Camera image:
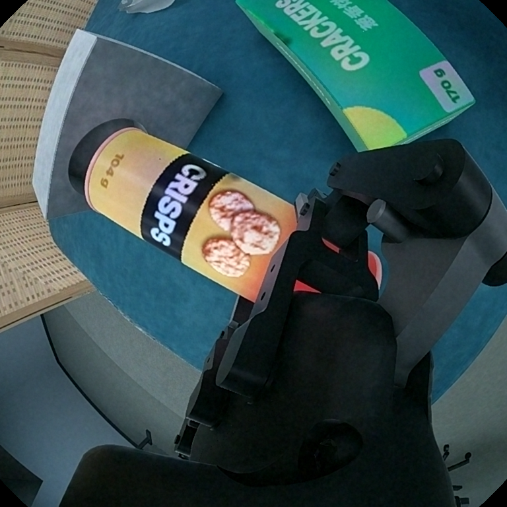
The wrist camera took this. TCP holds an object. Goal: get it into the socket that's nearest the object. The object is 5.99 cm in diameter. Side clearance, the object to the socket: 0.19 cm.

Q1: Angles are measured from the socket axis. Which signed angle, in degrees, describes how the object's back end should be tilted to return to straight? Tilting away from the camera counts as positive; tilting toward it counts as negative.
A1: -4°

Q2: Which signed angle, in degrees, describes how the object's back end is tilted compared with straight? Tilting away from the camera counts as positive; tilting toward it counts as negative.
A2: +4°

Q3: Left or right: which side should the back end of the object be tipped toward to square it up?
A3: Left

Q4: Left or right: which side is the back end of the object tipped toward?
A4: Right
